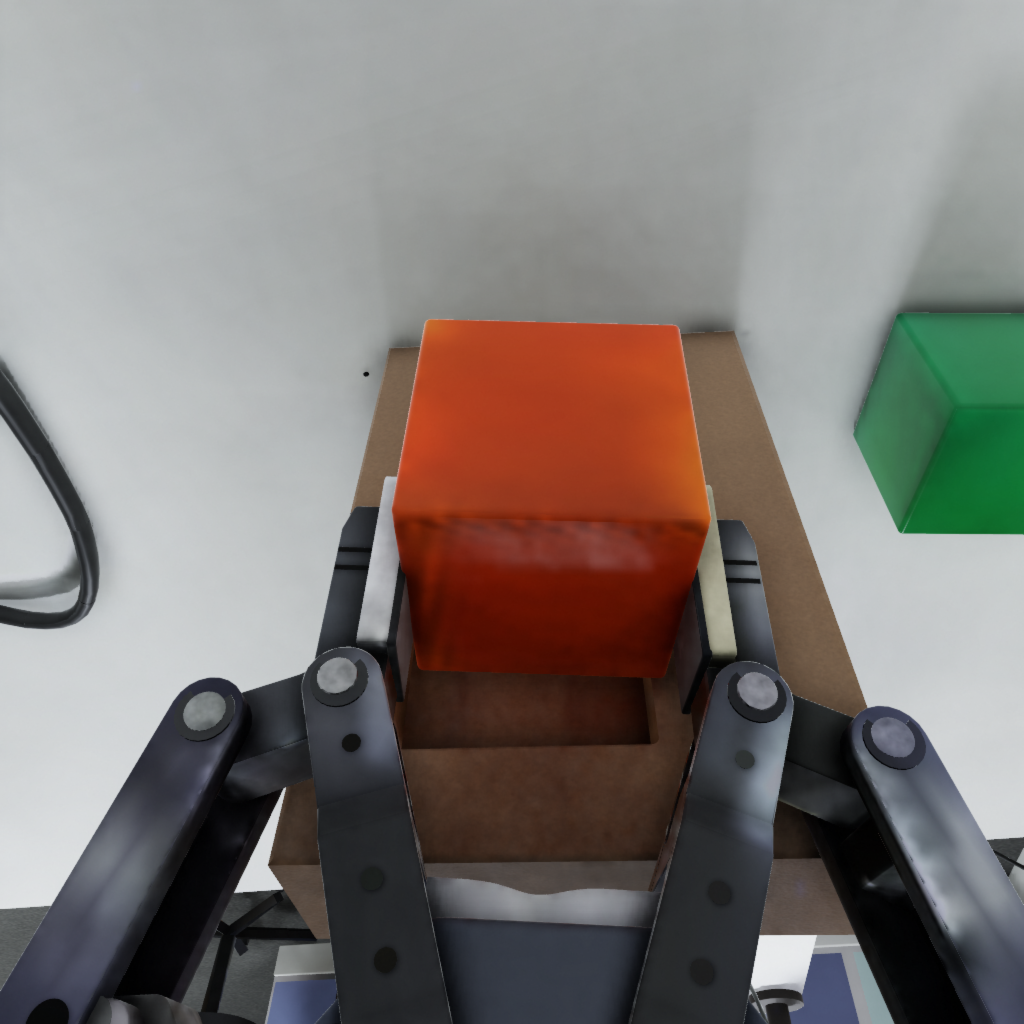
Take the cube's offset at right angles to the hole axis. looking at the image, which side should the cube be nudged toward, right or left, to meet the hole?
left
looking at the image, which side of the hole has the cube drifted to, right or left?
right
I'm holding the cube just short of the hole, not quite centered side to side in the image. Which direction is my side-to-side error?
Rightward.
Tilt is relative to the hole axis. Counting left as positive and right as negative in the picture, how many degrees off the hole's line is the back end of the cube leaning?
-4°
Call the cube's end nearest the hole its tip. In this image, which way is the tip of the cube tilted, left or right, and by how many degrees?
Left, 4 degrees
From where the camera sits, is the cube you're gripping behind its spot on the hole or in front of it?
Behind
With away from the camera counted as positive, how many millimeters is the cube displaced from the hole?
11 mm
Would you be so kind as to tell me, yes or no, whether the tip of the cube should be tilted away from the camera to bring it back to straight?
No
